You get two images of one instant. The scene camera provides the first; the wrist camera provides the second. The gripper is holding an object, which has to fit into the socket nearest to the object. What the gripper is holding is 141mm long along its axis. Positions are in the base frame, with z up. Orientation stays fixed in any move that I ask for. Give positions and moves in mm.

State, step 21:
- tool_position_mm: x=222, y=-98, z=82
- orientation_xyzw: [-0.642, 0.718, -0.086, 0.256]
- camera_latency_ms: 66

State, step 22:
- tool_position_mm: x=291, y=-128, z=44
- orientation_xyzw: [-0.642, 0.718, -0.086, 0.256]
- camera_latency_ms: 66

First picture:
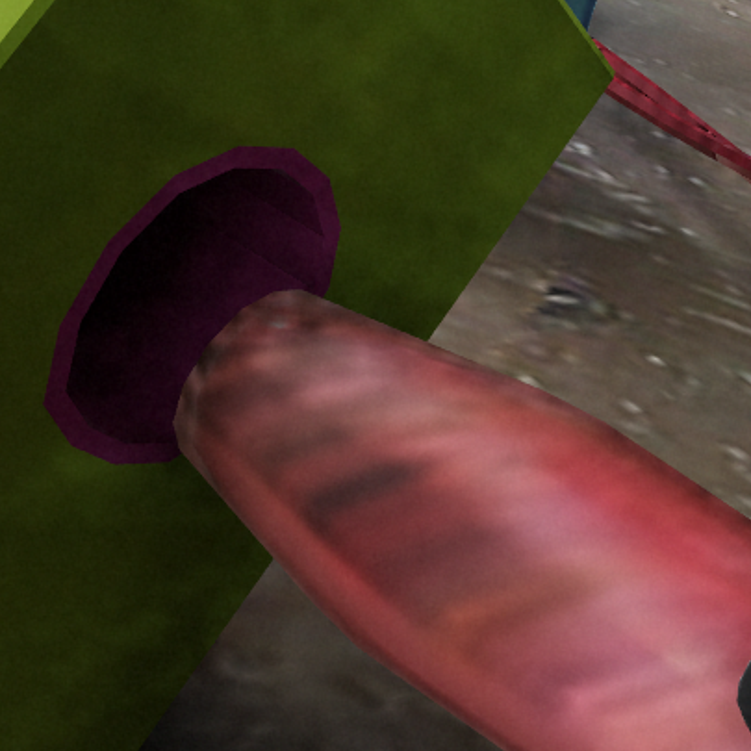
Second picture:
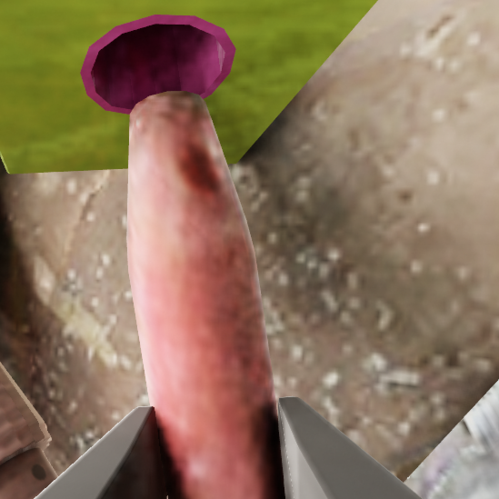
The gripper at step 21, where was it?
x=222, y=-98, z=82
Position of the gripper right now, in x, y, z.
x=291, y=-128, z=44
